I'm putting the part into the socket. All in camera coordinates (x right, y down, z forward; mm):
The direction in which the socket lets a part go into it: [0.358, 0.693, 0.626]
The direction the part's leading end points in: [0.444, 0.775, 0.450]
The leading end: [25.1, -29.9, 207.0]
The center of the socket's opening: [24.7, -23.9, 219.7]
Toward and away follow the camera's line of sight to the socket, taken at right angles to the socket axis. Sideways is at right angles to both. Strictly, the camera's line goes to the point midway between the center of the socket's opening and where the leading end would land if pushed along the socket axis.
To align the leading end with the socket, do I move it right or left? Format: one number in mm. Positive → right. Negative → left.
-4
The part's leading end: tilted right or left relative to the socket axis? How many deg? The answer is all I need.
right, 4 degrees
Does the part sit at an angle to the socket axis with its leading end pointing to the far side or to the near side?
near side
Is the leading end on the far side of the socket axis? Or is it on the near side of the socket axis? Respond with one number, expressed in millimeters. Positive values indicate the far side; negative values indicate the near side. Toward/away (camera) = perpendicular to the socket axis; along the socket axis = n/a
-6
